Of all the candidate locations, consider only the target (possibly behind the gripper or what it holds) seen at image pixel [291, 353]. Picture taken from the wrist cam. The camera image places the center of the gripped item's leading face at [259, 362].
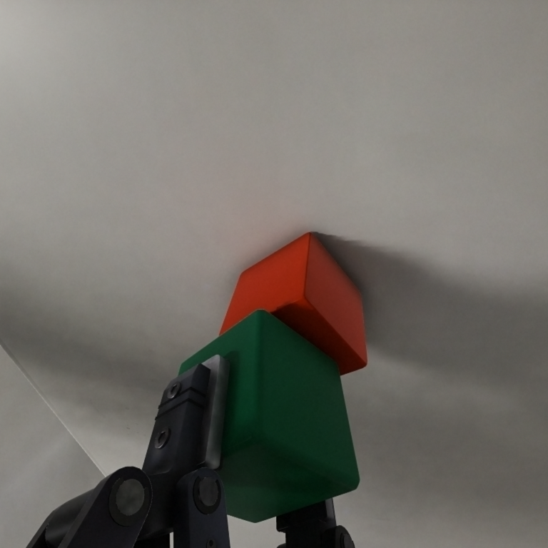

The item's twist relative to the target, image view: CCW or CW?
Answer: CCW
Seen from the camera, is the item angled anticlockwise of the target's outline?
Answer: Yes
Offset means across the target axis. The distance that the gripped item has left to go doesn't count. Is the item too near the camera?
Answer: No
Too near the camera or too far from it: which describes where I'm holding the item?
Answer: Too far from it.
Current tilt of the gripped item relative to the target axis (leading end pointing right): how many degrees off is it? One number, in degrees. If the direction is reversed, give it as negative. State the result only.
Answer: -8
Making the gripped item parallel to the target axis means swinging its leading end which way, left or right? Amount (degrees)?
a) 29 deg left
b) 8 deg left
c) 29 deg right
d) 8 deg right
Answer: d
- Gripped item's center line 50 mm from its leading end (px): [256, 490]
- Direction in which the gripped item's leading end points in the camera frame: [-0.02, -0.61, 0.79]
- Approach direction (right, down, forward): [0.13, -0.61, 0.78]
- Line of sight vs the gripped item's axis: 53 deg
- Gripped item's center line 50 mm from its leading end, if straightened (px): [233, 488]
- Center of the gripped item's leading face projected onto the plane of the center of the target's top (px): [261, 352]
